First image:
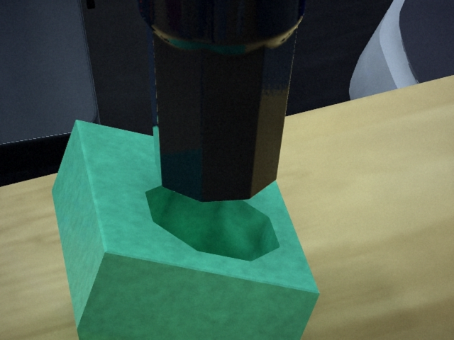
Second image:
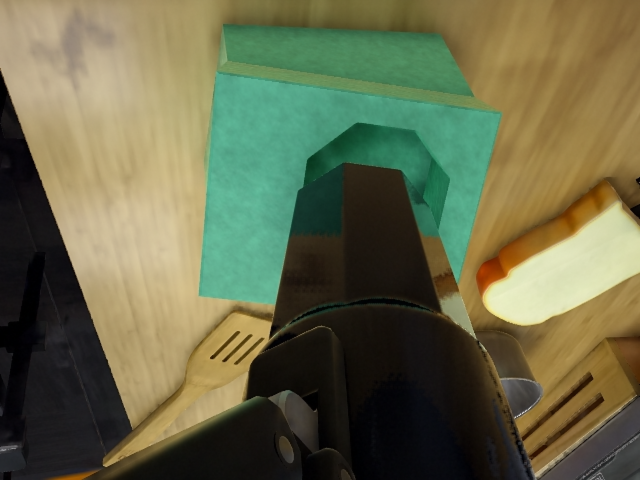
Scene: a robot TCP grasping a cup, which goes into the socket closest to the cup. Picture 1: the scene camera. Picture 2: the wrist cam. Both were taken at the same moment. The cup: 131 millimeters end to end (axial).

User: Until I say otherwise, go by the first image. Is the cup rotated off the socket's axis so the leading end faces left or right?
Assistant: Right
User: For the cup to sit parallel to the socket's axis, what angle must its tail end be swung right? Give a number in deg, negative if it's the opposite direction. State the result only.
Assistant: +16
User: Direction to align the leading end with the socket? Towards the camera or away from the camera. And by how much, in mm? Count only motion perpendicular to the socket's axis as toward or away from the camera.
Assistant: 6 mm towards
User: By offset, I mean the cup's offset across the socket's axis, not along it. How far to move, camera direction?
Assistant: 6 mm toward the camera.
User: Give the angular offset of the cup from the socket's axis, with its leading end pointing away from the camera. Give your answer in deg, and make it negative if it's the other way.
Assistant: +6
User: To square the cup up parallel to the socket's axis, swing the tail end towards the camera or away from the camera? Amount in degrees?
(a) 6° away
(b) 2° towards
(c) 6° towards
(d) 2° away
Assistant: a
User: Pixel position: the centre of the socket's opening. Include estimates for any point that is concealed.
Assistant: (212, 219)
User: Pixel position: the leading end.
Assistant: (215, 171)
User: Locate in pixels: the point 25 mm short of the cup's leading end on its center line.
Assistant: (217, 122)
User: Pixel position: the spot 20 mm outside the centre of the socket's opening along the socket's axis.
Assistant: (227, 181)
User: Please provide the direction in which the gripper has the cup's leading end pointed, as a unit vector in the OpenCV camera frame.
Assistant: [-0.03, 0.86, 0.51]
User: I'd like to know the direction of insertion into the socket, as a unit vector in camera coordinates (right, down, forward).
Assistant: [-0.32, 0.84, 0.44]
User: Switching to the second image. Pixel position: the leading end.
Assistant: (359, 220)
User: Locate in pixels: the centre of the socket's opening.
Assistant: (374, 197)
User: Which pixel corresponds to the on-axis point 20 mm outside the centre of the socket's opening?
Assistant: (380, 213)
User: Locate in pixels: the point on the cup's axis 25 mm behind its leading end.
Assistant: (361, 262)
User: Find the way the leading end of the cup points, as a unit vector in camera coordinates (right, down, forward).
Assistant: [0.01, -0.63, 0.78]
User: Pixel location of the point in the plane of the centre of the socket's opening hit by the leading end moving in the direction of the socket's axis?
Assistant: (354, 204)
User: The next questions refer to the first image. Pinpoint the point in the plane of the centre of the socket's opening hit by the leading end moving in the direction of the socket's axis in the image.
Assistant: (201, 208)
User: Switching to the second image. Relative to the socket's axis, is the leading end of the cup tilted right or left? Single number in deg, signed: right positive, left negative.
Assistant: +8
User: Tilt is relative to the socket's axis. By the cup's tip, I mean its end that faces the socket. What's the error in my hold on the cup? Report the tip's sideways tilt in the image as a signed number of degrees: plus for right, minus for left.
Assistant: 8°
